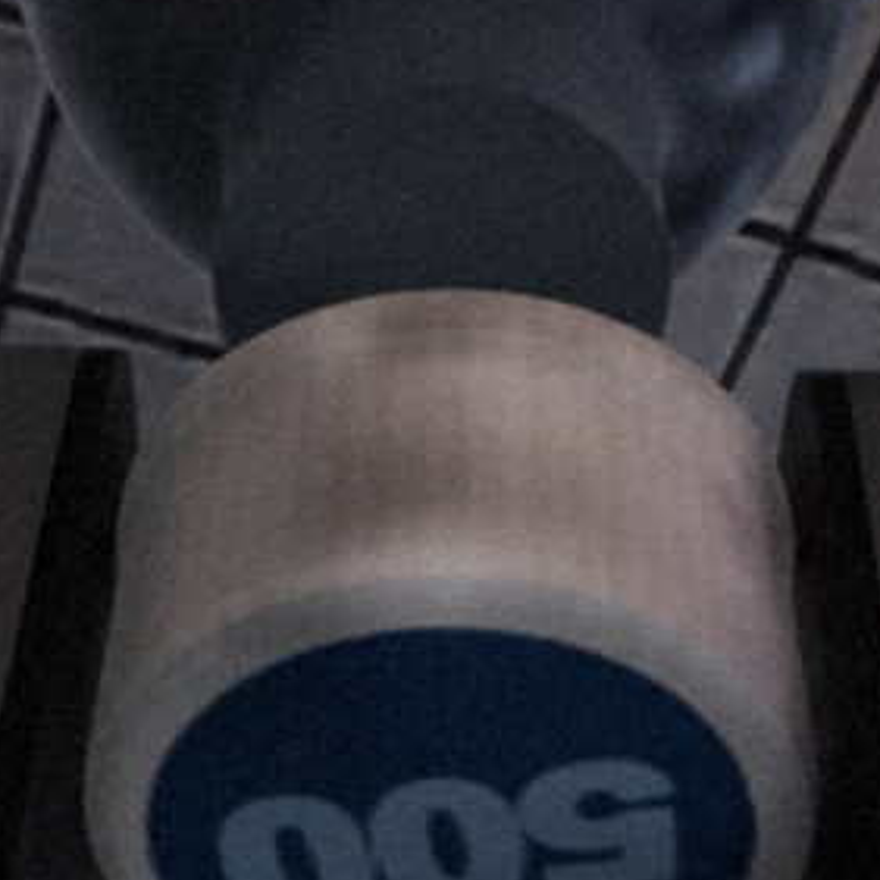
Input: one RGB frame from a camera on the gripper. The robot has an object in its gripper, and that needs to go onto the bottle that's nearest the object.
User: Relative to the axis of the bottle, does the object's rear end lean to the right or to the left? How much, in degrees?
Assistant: Left, 1°
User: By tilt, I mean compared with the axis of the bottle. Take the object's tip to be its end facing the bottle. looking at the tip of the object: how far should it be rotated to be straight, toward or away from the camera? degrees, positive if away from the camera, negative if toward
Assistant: +4°
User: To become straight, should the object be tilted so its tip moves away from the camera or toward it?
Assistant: It should be tilted so its tip moves away from the camera.
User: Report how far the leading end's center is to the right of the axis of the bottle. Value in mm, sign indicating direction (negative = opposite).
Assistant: 0.6
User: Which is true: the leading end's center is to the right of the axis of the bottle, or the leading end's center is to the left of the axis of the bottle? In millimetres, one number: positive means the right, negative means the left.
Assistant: 0.6
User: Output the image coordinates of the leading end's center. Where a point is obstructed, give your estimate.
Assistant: [455, 554]
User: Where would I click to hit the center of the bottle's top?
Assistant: [442, 288]
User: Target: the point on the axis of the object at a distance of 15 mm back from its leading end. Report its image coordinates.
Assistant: [451, 804]
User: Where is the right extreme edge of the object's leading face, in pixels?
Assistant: [790, 556]
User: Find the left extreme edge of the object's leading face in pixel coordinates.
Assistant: [119, 552]
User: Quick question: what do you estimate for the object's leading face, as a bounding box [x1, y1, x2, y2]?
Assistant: [118, 287, 791, 777]
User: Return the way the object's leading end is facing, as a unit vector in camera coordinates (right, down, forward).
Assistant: [0.00, -0.61, 0.79]
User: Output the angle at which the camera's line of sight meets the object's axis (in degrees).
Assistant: 43°
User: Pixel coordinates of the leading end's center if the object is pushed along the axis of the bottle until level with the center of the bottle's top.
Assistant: [453, 292]
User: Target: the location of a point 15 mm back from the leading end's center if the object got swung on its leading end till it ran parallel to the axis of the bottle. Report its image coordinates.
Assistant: [456, 785]
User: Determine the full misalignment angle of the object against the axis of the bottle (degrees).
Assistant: 4°
